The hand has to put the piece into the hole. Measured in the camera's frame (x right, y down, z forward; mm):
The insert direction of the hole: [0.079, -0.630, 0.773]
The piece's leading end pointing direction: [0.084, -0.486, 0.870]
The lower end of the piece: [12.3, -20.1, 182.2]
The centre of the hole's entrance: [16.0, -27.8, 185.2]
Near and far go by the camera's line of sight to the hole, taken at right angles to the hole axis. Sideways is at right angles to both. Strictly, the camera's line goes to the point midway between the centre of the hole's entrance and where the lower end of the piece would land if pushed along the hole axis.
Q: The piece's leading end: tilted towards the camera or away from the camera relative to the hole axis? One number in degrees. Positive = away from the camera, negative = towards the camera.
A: +9.9

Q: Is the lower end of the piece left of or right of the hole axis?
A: Left

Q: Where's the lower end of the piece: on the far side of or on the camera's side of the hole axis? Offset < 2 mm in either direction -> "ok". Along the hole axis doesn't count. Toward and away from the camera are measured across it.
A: Far side
